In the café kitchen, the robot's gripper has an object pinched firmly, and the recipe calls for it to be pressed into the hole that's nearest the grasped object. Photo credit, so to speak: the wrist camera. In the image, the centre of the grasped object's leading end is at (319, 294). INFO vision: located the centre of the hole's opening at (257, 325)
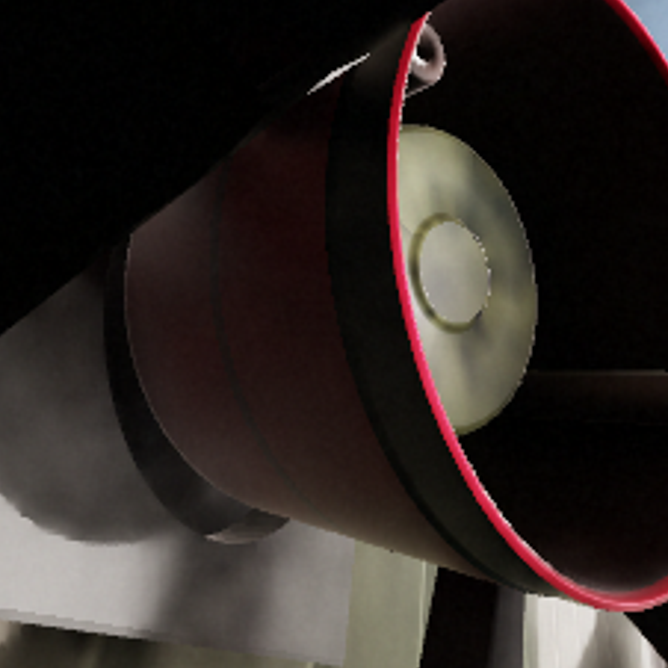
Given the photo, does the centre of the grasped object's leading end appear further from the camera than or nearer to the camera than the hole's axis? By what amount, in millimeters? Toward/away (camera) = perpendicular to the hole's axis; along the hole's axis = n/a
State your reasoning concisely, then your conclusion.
Leading end at (319, 294), hole at (257, 325)
Gap along the axis ≈ 13.8 mm
Pushed straight in, it lands at (250, 304)
Its miss has a component of 3.9 px nearer to the camera
Scale that way ≈ 3.31 px/mm
Offset = 3.9 / 3.31 = 1.2 mm
Answer: nearer, 1.2 mm
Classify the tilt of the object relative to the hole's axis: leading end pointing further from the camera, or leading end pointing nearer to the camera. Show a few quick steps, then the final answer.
If it were straight, the object would be seen about 61° from end-on
It's seen about 38° from end-on
Its tail end leans 61 - 38 = 23° nearer to the camera, so its leading end points further from the camera
Answer: further
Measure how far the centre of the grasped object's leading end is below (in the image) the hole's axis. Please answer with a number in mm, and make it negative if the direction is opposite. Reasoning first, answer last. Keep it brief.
Leading end at (319, 294), hole at (257, 325)
Gap along the axis ≈ 13.8 mm
Pushed straight in, it lands at (250, 304)
Its miss has a component of 21.7 px toward the top of the picture
Scale that way ≈ 5.78 px/mm
Offset = 21.7 / 5.78 = 3.8 mm
Answer: -3.8
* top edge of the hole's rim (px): (235, 138)
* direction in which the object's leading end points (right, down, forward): [-0.62, 0.19, 0.76]
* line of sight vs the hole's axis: 55 degrees
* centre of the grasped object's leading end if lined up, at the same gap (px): (325, 316)
